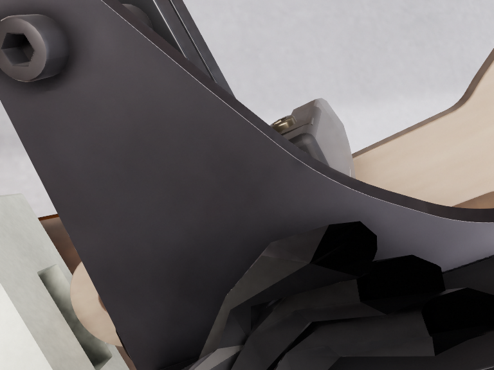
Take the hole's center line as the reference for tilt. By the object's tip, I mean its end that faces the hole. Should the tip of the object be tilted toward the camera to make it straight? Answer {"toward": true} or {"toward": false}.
{"toward": true}
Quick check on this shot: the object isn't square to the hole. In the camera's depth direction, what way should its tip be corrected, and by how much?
Toward the camera, 9°
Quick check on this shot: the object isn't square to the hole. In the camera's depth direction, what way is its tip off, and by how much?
Away from the camera, 9°
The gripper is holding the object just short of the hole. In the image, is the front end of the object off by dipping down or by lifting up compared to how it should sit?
up
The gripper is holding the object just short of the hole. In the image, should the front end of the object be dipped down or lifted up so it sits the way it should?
down
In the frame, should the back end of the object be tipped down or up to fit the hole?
up
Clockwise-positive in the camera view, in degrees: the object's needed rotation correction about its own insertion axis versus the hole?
5°
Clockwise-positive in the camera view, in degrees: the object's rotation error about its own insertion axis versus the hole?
-5°
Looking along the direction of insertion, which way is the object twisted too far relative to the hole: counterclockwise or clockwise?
counterclockwise
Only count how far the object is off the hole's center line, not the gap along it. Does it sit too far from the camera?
Yes.
